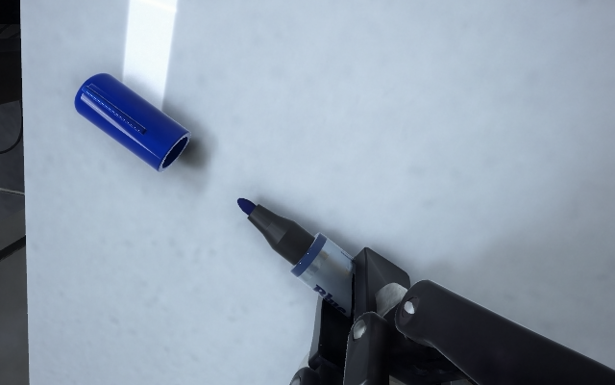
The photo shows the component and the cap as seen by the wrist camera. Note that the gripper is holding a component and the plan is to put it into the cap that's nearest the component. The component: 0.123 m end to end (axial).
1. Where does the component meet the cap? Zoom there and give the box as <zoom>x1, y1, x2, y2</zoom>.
<zoom>130, 80, 340, 290</zoom>
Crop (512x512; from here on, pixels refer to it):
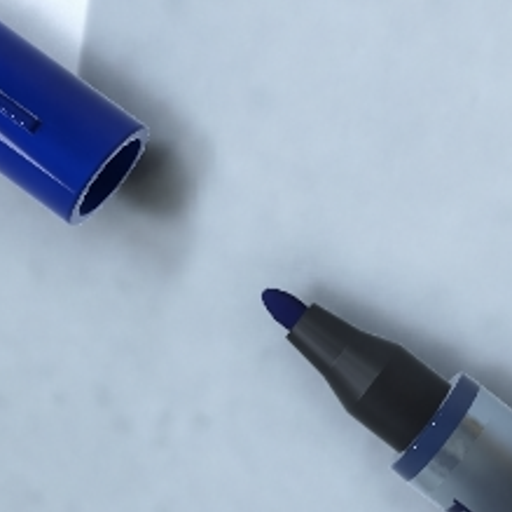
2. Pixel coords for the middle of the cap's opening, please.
(110, 177)
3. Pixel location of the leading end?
(262, 290)
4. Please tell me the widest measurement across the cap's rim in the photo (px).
96
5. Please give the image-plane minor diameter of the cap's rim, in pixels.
22
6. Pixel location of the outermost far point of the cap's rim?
(118, 183)
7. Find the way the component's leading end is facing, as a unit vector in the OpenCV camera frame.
[-0.78, -0.62, -0.03]
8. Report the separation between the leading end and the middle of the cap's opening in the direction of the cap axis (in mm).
26.8
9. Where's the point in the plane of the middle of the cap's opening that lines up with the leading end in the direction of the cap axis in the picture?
(113, 181)
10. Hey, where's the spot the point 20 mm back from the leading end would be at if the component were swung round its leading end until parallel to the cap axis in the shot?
(370, 369)
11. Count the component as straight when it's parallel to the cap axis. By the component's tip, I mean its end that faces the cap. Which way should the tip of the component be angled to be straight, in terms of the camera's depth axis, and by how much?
Toward the camera, 4°
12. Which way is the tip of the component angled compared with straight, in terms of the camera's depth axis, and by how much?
Away from the camera, 4°
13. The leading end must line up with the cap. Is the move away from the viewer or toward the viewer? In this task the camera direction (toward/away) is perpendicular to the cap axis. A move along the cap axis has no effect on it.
Toward
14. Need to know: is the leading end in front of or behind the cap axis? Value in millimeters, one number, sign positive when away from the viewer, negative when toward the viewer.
3.5
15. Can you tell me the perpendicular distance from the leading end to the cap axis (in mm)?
3.5
